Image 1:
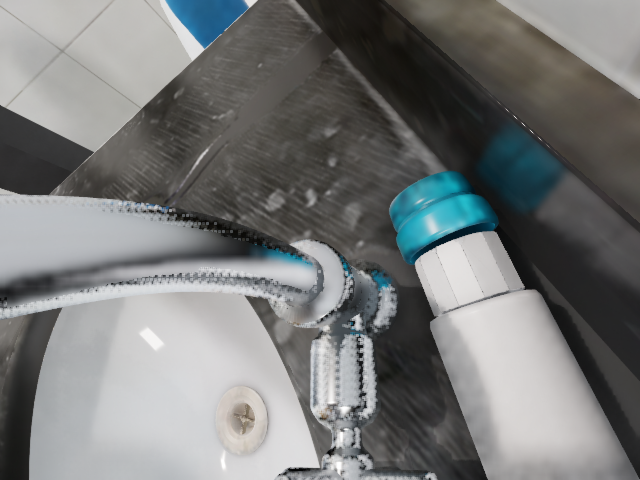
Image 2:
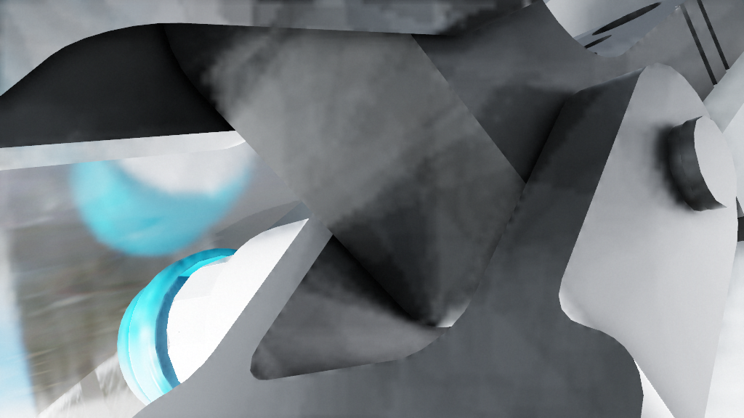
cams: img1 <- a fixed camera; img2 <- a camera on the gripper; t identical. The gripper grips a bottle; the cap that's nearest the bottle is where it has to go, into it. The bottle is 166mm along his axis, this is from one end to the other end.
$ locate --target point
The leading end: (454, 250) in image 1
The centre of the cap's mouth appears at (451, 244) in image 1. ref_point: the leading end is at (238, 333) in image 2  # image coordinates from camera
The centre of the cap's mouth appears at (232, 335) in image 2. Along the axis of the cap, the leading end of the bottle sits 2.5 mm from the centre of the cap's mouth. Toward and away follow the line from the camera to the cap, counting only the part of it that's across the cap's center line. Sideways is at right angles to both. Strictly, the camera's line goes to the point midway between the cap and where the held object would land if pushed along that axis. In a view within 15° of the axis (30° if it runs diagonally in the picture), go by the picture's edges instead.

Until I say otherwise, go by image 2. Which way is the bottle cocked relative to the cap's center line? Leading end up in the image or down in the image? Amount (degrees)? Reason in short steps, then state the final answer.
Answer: Leading end at (238, 333)
10 mm back along its center line: (261, 331)
If it were straight, that would be at (261, 328)
The difference has a component of 2.8 px down in the image
At about 4.88 px/mm, that's 2.8 / 4.88 = 0.6 mm
Its tail end leans asin(0.6 / 10) = 3° that way, so its leading end points up in the image
So: up, 3°

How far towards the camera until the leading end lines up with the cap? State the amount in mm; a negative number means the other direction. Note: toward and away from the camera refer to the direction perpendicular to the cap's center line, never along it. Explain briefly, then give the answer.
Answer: Image 2: leading end at (238, 333), cap at (232, 335)
Image 1: leading end at (454, 250), cap at (451, 244)
Let g be the gap along the axis, d the offset away from image 2's camera, and s the offset downward in image 2
s ≈ -0.2 mm
In image 2 it looks 1.4 mm out along the axis: 0.46 g + 0.89 d = 1.4
In image 1 it looks 2.5 mm out along the axis: 0.97 g + 0.23 d - 0.03 s = 2.5
Solving: g = 2.5 mm, d = 0.3 mm
So: 0.3
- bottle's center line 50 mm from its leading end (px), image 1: (513, 380)
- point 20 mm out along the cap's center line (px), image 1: (475, 290)
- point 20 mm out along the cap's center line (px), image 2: (278, 326)
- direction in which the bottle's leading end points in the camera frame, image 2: [-0.60, 0.15, 0.79]
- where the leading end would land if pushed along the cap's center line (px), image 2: (233, 334)
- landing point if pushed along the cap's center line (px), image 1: (451, 244)

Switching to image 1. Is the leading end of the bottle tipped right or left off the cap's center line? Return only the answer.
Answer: right
